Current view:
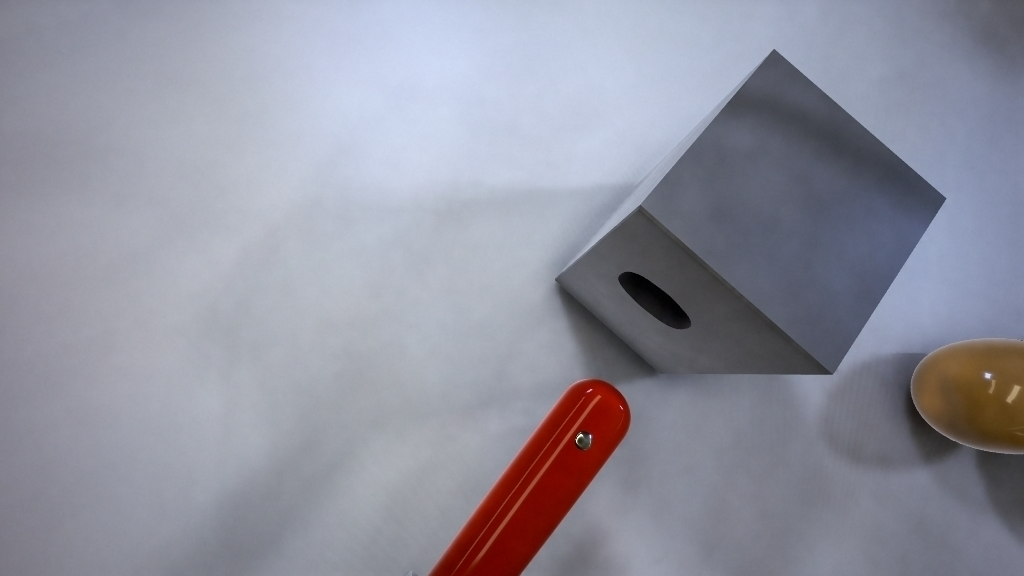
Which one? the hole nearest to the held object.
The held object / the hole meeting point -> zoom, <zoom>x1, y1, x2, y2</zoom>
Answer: <zoom>430, 116, 890, 576</zoom>
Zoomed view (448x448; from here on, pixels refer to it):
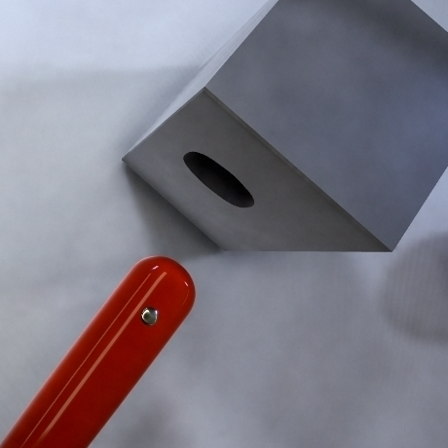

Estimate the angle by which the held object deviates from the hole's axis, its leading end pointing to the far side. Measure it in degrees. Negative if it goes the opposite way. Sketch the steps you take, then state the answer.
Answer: If it were straight, the held object would be seen about 78° from end-on
It's seen about 79° from end-on
Its tail end leans 79 - 78 = 1° to the far side, so its leading end points to the near side
So: -1

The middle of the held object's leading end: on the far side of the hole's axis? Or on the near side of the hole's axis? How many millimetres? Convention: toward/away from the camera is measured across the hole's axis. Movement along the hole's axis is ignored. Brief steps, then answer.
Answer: Leading end at x=179, y=264, hole at x=217, y=180
Gap along the axis ≈ 28.7 mm
Pushed straight in, it lands at x=238, y=188
Its miss has a component of 5.2 px to the near side
Scale that way ≈ 1.33 px/mm
Offset = 5.2 / 1.33 = 3.9 mm
So: 3.9 mm to the near side

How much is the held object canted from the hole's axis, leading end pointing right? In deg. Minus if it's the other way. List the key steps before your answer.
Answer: Leading end at x=179, y=264
50 mm back along its center line: x=62, y=418
If it were straight, that would be at x=60, y=417
The difference has a component of 1.9 px right
At about 4.16 px/mm, that's 1.9 / 4.16 = 0.5 mm
Its tail end leans asin(0.5 / 50) = 1° that way, so its leading end points left
So: -1

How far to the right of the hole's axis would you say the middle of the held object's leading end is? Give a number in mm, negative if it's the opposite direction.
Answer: 6.2
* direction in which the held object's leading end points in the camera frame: [0.64, -0.73, 0.22]
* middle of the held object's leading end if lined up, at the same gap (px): x=160, y=252
